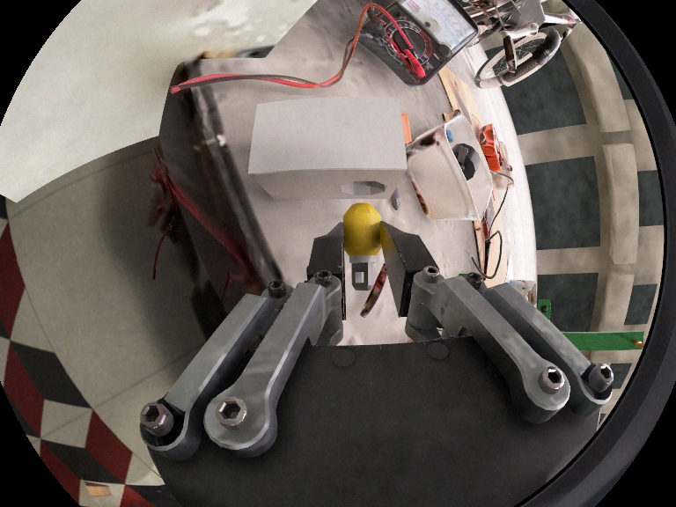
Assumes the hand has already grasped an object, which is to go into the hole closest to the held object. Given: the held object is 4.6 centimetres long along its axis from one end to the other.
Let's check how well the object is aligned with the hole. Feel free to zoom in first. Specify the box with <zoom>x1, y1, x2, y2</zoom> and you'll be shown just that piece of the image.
<zoom>270, 120, 450, 300</zoom>
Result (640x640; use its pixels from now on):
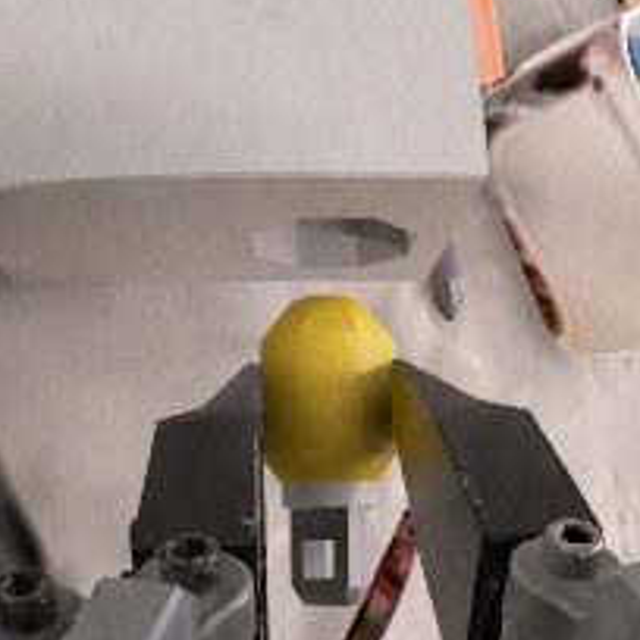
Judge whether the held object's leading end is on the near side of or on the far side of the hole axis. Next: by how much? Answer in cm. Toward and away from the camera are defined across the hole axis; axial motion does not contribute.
near side, 0.2 cm
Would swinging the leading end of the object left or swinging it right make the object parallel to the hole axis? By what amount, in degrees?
0°
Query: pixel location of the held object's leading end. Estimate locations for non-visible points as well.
(324, 302)
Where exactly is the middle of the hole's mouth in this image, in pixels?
(333, 244)
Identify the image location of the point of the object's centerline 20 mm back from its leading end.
(327, 430)
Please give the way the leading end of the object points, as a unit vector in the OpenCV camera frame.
[-0.01, -1.00, 0.07]
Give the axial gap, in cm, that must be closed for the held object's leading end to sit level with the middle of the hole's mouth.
1.0 cm
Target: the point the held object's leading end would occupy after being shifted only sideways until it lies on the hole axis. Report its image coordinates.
(335, 305)
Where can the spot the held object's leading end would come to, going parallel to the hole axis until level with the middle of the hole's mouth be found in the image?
(323, 242)
